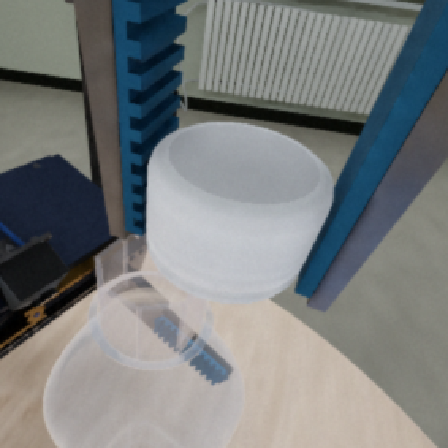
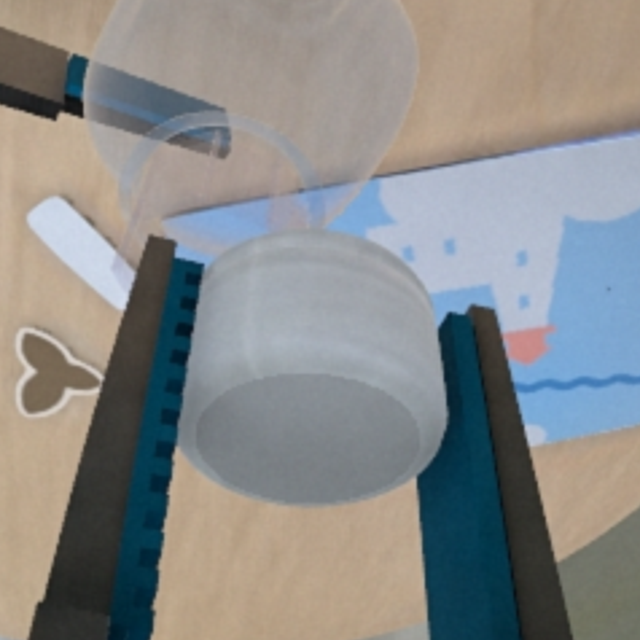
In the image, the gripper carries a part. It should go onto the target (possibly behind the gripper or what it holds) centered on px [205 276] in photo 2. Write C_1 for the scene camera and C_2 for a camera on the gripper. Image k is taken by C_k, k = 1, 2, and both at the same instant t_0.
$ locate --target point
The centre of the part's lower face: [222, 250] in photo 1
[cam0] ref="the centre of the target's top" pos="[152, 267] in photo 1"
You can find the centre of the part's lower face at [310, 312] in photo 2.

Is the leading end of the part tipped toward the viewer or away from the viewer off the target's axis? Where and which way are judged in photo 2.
toward
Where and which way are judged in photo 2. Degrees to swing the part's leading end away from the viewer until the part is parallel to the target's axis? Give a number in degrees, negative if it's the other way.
+3
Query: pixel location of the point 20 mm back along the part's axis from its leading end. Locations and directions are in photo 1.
[242, 167]
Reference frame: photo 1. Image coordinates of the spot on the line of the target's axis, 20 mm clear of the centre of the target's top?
[156, 190]
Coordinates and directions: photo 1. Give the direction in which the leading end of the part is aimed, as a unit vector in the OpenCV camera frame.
[-0.10, 0.67, 0.74]
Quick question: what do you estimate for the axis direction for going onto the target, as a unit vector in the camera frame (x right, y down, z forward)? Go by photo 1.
[-0.10, 0.71, 0.70]
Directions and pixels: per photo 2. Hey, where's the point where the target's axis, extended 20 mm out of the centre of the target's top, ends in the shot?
[186, 378]
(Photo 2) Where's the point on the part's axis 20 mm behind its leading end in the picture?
[307, 433]
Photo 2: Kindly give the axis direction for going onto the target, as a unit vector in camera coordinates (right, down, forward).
[-0.04, -0.54, 0.84]
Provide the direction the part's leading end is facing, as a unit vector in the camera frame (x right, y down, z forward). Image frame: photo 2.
[-0.04, -0.59, 0.81]
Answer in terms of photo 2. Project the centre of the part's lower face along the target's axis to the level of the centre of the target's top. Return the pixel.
[311, 276]
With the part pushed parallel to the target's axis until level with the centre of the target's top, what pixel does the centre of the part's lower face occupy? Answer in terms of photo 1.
[216, 275]
